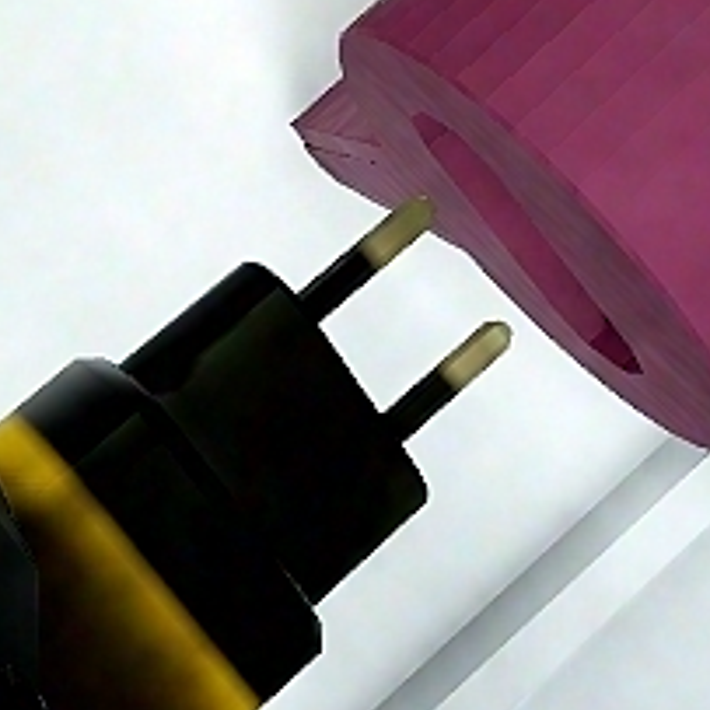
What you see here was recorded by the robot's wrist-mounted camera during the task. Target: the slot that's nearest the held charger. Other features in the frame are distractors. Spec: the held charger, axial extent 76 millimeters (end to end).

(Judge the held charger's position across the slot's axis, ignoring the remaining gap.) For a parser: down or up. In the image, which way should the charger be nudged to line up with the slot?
down
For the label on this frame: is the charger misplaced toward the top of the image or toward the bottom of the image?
Top
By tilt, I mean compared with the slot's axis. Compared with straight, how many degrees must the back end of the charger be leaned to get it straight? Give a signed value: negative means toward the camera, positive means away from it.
+7°
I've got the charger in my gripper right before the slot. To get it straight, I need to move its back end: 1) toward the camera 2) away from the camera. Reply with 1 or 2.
2
